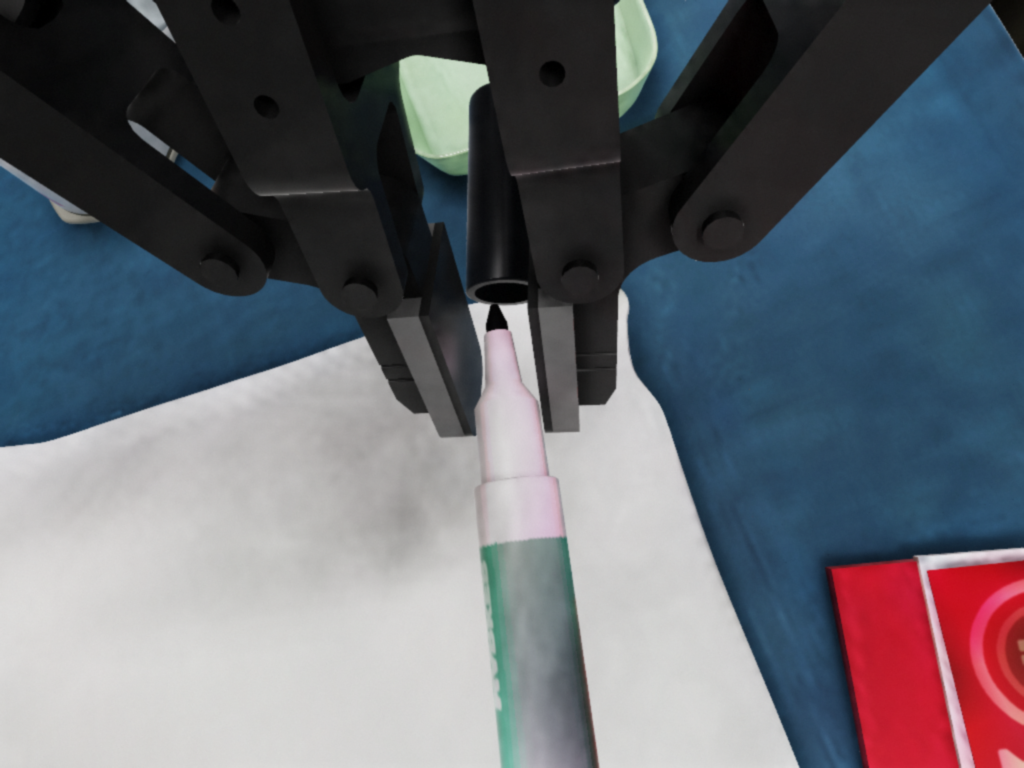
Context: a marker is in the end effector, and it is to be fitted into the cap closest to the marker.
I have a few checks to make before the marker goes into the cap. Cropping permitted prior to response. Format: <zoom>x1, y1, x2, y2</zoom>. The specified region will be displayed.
<zoom>400, 220, 640, 460</zoom>
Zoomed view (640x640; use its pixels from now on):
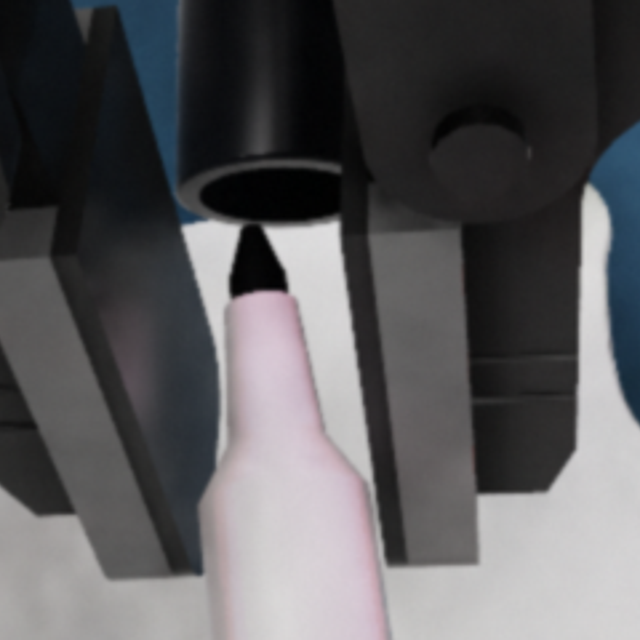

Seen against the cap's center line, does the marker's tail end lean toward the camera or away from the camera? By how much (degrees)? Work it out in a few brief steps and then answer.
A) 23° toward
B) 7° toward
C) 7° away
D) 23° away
If it were straight, the marker would be seen about 72° from end-on
It's seen about 65° from end-on
Its tail end leans 72 - 65 = 7° toward the camera, so its leading end points away from the camera
=> B

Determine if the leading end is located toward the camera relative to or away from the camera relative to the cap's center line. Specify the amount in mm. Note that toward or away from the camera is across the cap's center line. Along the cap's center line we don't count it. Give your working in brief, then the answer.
Leading end at x=251, y=228, cap at x=281, y=196
Gap along the axis ≈ 4.5 mm
Pushed straight in, it lands at x=250, y=168
Its miss has a component of 28.0 px toward the camera
Scale that way ≈ 4.69 px/mm
Offset = 28.0 / 4.69 = 6.0 mm
=> Toward, 6.0 mm

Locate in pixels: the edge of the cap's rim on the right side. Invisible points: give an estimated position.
x=364, y=194

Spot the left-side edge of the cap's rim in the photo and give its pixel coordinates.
x=198, y=197

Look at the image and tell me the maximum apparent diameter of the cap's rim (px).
164 px

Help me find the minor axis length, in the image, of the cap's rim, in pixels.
55 px

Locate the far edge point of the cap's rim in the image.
x=281, y=222

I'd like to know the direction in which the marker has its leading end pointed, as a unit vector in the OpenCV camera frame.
[-0.12, -0.94, 0.31]

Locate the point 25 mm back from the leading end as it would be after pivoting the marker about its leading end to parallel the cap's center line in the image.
x=256, y=579
